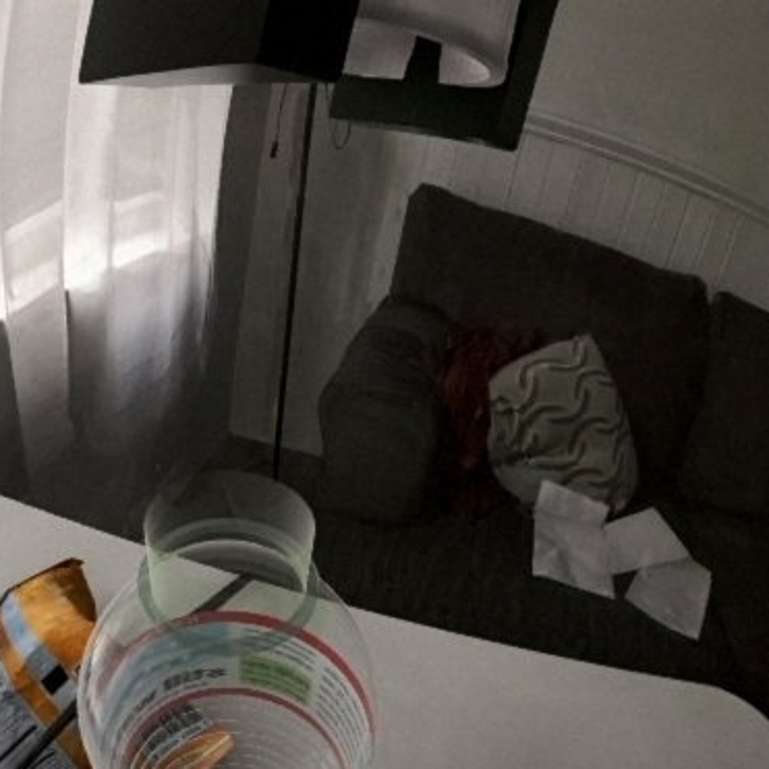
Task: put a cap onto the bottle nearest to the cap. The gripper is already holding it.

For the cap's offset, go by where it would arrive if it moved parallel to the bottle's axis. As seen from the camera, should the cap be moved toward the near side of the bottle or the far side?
far

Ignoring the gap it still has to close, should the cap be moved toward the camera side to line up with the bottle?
No

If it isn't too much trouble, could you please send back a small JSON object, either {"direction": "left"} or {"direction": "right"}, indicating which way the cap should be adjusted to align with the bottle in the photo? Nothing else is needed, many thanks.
{"direction": "left"}

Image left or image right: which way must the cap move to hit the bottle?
Image left

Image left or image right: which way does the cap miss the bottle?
Image right
